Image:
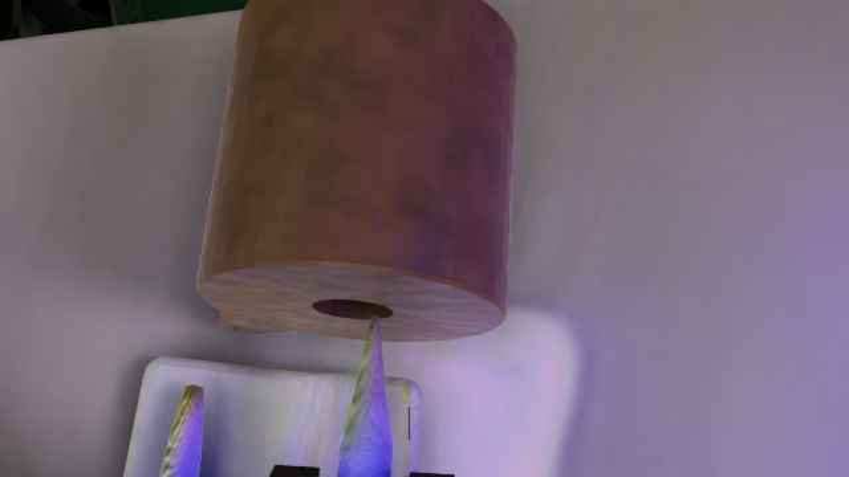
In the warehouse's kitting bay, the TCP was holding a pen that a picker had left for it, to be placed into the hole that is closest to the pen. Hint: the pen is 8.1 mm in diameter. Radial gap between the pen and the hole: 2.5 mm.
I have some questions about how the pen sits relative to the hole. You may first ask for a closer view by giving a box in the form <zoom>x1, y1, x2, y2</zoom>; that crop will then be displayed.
<zoom>260, 257, 480, 477</zoom>
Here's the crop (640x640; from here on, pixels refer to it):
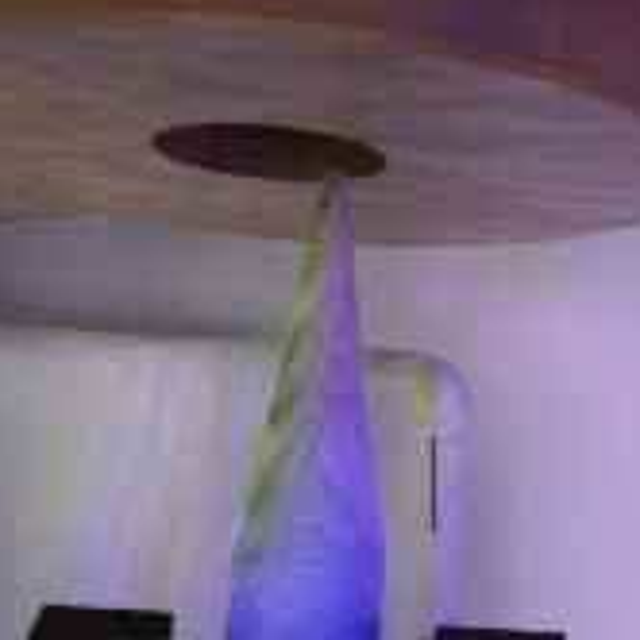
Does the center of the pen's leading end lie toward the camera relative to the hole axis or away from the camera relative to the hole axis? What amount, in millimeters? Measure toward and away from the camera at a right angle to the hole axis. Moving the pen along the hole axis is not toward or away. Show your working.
Leading end at (336, 172), hole at (269, 153)
Gap along the axis ≈ 0.9 mm
Pushed straight in, it lands at (337, 155)
Its miss has a component of 4.4 px toward the camera
Scale that way ≈ 4.14 px/mm
Offset = 4.4 / 4.14 = 1.1 mm
So: Toward, 1.1 mm
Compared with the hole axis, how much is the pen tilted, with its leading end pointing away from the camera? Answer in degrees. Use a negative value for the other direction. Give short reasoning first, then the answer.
If it were straight, the pen would be seen about 77° from end-on
It's seen about 74° from end-on
Its tail end leans 77 - 74 = 3° toward the camera, so its leading end points away from the camera
So: 3
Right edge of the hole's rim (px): (389, 164)
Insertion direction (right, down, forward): [0.07, -0.95, 0.31]
